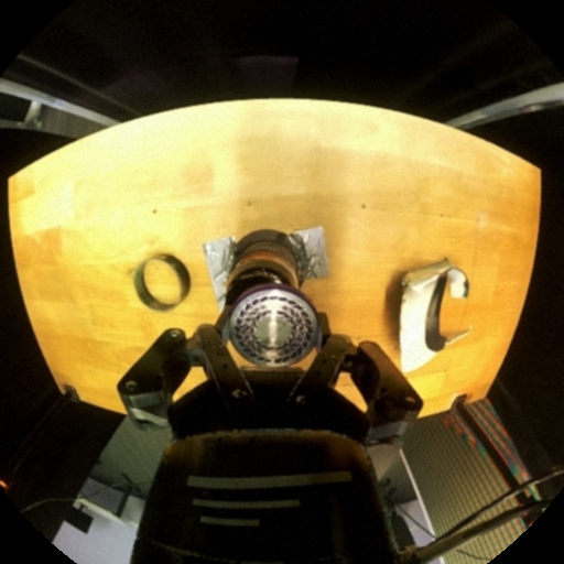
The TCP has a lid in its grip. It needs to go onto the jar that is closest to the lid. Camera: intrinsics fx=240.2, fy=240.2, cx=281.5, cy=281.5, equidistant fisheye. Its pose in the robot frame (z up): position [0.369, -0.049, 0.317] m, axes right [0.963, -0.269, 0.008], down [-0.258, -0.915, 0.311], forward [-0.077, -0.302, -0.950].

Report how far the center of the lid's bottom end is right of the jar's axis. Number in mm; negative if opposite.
13.0

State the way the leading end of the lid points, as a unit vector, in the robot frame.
[-0.01, -0.03, -1.00]

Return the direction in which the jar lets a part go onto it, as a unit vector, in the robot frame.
[0.00, 0.00, -1.00]

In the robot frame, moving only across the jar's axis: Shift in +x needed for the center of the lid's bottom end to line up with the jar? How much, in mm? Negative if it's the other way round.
-12.4

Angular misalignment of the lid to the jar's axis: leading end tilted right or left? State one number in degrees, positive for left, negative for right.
0

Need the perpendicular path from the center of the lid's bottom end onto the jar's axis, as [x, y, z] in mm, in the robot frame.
[-12.4, 4.0, 0.0]

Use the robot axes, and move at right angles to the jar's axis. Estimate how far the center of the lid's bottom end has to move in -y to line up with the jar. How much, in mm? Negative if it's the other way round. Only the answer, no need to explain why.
-4.0
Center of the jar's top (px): (259, 309)
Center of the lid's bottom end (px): (273, 326)
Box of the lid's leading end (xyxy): [229, 282, 318, 362]
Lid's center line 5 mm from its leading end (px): (273, 329)
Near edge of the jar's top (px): (262, 275)
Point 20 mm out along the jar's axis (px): (256, 319)
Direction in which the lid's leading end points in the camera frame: [-0.01, -0.28, 0.96]
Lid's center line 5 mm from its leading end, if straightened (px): (273, 329)
